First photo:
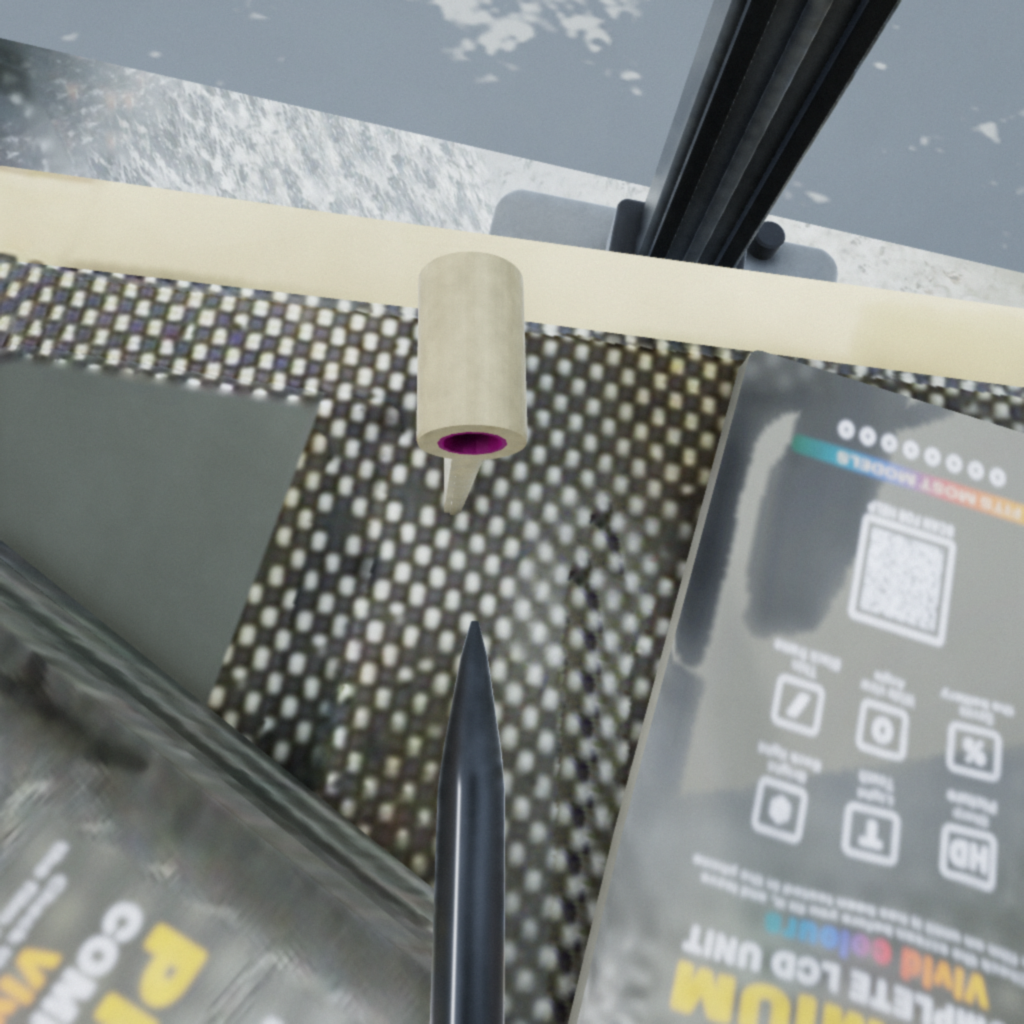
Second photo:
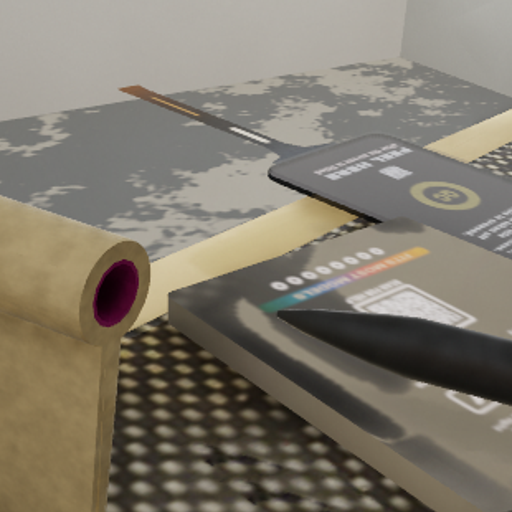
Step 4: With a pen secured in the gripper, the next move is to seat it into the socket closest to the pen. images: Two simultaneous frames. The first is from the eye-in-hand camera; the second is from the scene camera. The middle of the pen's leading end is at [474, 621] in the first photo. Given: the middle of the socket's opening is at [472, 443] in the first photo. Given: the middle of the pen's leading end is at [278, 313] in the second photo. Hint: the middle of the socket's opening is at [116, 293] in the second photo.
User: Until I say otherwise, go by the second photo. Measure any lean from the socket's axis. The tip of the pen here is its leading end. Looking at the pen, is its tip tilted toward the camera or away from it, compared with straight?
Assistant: away
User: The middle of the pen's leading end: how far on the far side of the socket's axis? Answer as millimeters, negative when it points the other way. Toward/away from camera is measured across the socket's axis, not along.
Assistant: -3
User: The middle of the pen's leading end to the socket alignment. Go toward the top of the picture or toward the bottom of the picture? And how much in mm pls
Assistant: 5 mm down
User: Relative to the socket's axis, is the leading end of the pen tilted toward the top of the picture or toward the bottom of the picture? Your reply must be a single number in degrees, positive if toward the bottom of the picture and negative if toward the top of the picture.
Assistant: 4
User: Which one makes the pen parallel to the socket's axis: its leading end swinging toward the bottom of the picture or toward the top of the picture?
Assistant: up
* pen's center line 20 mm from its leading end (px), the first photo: [471, 767]
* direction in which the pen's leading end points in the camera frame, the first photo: [0.00, -0.95, 0.32]
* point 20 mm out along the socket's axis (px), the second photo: [221, 330]
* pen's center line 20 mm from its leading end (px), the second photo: [396, 344]
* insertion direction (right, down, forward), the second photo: [-0.92, -0.29, 0.25]
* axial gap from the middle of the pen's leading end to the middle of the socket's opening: 30 mm
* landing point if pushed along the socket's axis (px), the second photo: [117, 259]
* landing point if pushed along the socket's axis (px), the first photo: [473, 431]
